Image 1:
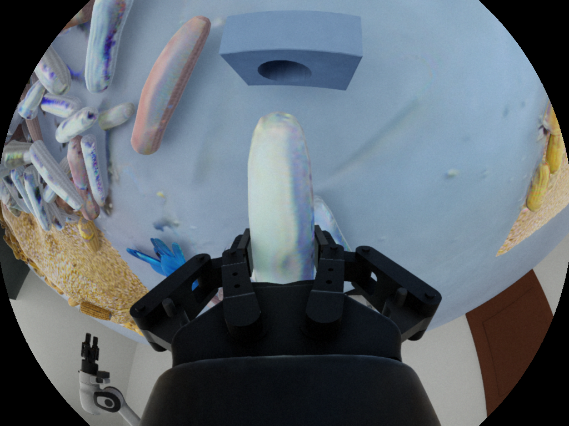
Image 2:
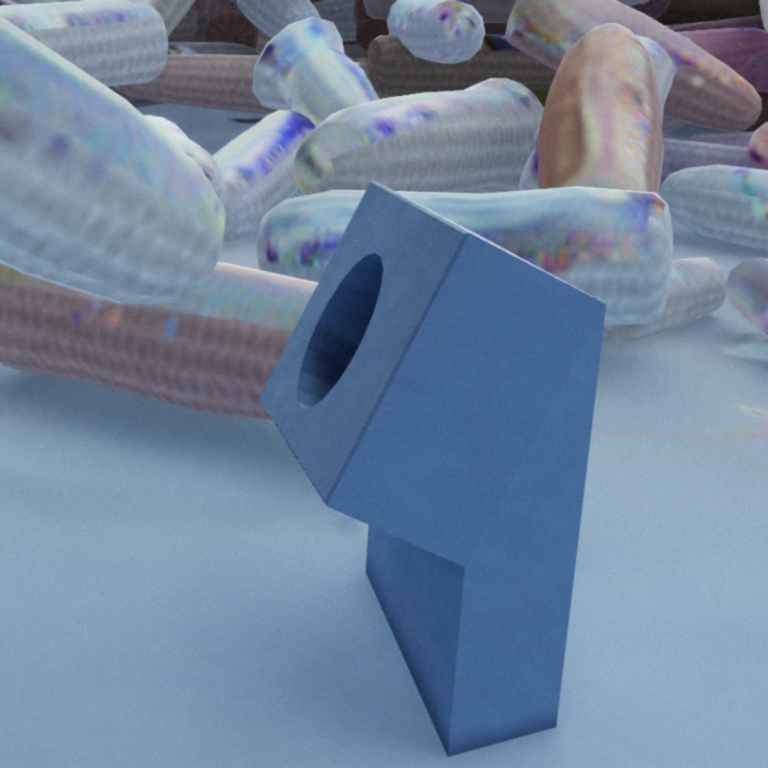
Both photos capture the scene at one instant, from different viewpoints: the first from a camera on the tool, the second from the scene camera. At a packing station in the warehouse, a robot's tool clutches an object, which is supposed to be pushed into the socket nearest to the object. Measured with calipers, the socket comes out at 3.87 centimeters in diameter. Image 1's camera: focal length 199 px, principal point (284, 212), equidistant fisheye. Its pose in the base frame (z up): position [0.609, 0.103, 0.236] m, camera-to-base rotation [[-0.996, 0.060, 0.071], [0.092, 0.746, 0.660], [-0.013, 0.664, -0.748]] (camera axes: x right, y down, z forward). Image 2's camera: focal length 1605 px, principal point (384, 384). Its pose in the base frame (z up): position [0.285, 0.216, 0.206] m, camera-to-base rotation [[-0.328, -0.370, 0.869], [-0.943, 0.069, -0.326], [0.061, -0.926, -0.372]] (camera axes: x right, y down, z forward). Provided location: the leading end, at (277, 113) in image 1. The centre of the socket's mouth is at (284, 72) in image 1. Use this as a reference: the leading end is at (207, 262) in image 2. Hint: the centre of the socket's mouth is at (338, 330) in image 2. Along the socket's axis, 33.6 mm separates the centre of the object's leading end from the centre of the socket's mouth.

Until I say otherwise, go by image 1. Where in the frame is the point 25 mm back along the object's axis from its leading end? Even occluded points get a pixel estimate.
(279, 148)
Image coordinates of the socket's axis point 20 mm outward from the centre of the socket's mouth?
(282, 96)
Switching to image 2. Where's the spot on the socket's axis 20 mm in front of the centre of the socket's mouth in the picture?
(261, 293)
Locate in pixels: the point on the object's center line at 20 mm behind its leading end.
(131, 218)
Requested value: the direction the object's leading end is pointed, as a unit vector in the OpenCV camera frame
[0.77, 0.44, 0.45]
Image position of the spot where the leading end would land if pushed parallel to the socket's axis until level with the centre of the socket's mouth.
(338, 325)
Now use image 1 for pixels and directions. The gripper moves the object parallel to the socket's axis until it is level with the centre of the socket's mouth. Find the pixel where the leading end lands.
(281, 71)
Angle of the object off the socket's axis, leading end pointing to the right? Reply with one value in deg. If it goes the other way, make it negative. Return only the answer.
-7
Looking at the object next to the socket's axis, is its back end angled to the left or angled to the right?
Right
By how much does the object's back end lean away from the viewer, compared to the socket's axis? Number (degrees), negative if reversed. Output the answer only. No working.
-6
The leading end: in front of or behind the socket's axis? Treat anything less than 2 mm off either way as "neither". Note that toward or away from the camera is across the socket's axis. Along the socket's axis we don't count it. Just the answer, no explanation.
neither
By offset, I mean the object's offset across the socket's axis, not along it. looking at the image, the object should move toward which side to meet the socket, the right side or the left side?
the right side
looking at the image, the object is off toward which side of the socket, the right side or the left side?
the left side
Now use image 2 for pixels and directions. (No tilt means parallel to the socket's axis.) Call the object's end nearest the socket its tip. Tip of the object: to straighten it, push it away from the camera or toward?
Toward
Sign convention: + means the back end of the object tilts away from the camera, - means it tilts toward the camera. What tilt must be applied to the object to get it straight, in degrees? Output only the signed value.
+9
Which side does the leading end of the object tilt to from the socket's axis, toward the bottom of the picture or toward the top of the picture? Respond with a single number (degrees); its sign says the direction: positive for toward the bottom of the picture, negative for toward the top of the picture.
+4
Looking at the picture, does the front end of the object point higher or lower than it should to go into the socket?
lower
